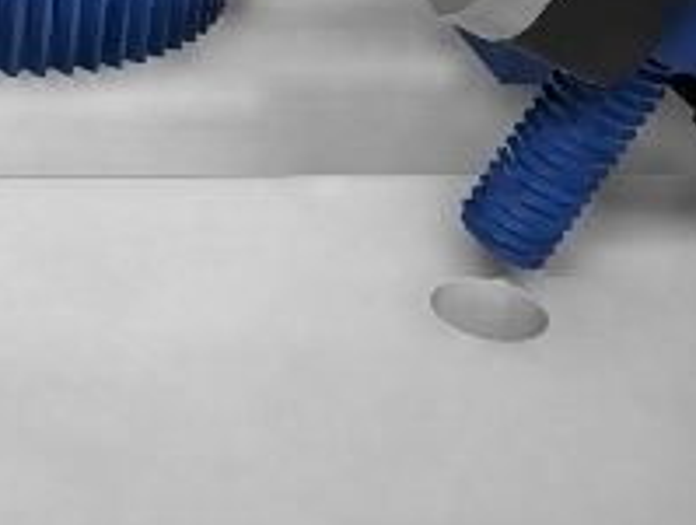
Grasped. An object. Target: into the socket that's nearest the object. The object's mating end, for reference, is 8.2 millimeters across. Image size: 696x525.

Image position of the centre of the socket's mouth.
(489, 307)
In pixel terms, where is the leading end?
(500, 237)
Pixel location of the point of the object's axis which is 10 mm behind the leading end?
(568, 139)
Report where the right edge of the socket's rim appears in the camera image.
(547, 321)
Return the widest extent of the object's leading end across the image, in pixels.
103
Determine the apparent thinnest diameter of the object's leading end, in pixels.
33
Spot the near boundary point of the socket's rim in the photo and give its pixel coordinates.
(483, 336)
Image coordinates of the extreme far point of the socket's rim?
(495, 280)
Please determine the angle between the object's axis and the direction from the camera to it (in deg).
71
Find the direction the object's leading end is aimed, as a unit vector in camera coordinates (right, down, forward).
[-0.47, 0.81, 0.37]
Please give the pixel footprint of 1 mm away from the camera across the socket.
6.3
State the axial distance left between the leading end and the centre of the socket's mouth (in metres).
0.003
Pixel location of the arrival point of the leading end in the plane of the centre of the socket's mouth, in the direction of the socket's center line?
(494, 265)
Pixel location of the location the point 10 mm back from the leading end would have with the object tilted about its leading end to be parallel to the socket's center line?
(524, 127)
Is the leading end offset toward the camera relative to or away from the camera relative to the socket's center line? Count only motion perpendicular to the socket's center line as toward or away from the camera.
Away
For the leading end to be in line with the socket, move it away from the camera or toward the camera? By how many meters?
0.007 m toward
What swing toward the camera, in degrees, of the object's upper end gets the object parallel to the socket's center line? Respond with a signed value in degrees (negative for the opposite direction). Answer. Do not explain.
7
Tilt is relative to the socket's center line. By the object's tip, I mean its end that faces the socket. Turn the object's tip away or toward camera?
away
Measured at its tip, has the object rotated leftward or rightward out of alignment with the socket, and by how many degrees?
Leftward, 21°
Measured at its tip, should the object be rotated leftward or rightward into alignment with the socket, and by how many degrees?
Rightward, 21°
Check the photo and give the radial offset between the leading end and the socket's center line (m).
0.007
